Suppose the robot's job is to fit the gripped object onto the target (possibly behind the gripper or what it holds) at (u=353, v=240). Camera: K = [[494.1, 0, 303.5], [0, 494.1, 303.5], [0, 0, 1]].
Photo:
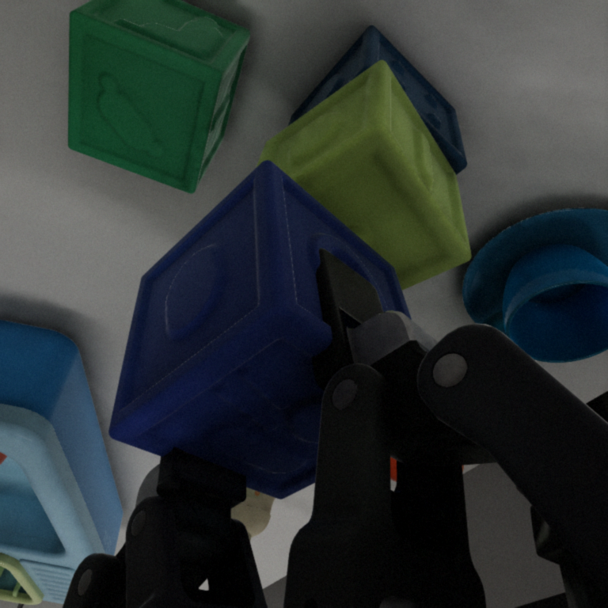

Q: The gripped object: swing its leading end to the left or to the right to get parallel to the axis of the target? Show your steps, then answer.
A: Leading end at (269,271)
50 mm back along its center line: (276,416)
If it were straight, that would be at (231,413)
The difference has a component of 44.4 px to the right
At about 4.44 px/mm, that's 44.4 / 4.44 = 10.0 mm
Its back end leans asin(10.0 / 50) = 12° that way, so its leading end points to the left
Answer: right
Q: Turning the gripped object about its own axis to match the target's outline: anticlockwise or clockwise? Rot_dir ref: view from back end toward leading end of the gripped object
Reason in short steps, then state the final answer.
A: Across its leading end, its midline runs from (211,318) to (338,215)
Matched to the target, that would run from (205,314) to (344,221)
So it's rolled about 5° anticlockwise
Answer: clockwise
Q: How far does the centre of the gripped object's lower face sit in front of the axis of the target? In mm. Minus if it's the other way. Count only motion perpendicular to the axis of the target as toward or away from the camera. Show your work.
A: Leading end at (269,271), target at (353,240)
Gap along the axis ≈ 15.4 mm
Pushed straight on, it lands at (278,240)
Its miss has a component of 13.2 px away from the viewer
Scale that way ≈ 2.55 px/mm
Offset = 13.2 / 2.55 = 5.2 mm
Answer: -5.2
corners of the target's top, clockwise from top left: (233,220), (381,123), (474,261), (334,323)
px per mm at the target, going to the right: 3.2
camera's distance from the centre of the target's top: 15.6 cm
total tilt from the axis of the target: 12 deg
